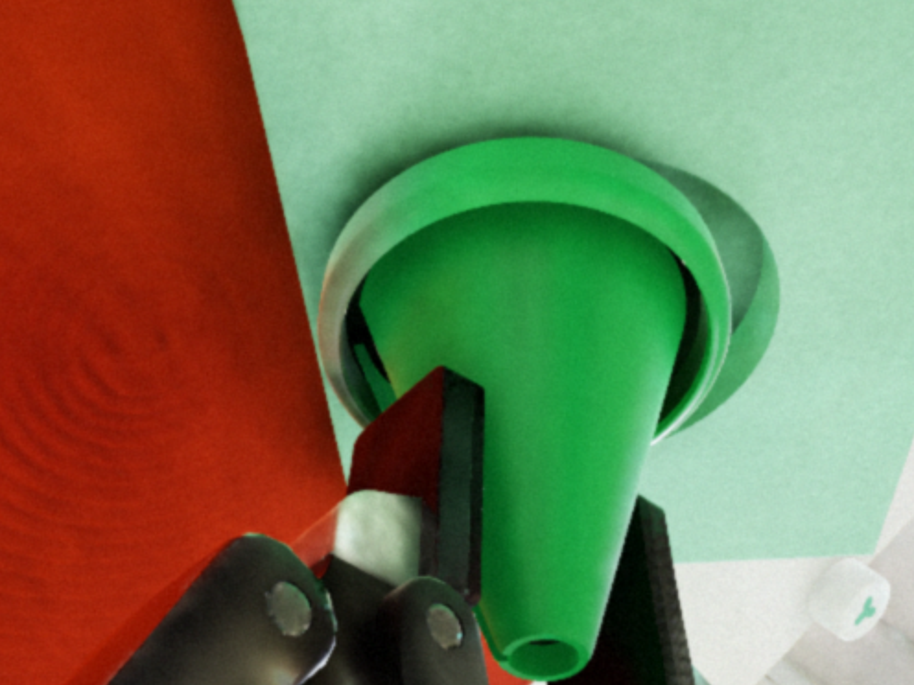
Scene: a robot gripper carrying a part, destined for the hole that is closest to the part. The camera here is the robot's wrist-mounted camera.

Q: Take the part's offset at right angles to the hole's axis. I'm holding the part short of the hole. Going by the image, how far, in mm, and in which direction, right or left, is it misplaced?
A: 10.0 mm, left
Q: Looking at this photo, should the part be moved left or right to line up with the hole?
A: It should be moved right.
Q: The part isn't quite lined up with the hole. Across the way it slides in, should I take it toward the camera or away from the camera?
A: away
